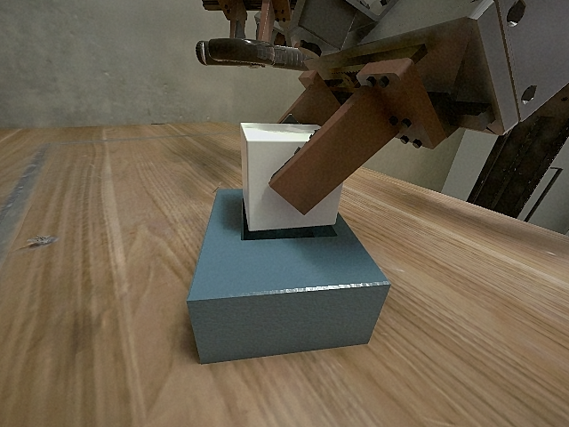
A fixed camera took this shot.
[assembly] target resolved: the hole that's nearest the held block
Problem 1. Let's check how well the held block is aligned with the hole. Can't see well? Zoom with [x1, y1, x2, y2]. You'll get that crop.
[210, 110, 380, 280]
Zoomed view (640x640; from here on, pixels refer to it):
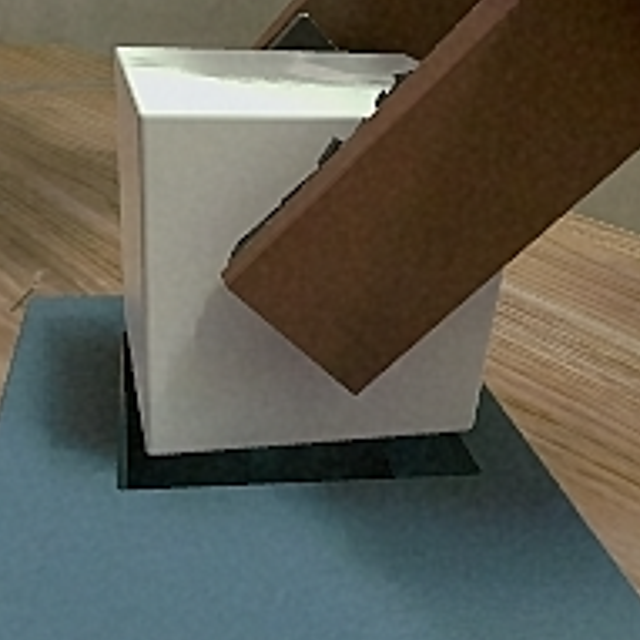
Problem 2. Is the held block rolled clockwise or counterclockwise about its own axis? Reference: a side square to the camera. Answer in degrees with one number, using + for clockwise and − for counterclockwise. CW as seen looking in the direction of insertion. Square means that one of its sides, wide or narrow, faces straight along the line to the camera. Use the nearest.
-15
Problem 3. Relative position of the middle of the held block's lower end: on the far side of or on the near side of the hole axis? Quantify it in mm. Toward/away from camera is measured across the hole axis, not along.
far side, 4.3 mm
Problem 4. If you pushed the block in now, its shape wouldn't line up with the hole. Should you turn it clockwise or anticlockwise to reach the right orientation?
Turn it clockwise.
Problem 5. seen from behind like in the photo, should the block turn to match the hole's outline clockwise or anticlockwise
clockwise
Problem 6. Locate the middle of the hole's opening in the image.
[279, 394]
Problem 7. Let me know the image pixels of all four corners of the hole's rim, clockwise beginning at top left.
[121, 331], [392, 326], [483, 474], [115, 491]
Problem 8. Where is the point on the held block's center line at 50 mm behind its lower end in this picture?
[299, 84]
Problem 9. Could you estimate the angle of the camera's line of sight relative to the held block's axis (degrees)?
62°
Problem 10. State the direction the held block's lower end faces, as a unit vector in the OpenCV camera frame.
[-0.06, 0.87, 0.49]
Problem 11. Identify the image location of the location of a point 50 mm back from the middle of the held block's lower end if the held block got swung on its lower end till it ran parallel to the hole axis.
[297, 84]
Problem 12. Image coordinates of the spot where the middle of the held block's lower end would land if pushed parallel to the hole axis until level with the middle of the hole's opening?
[280, 382]
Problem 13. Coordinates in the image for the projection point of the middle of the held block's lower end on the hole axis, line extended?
[280, 378]
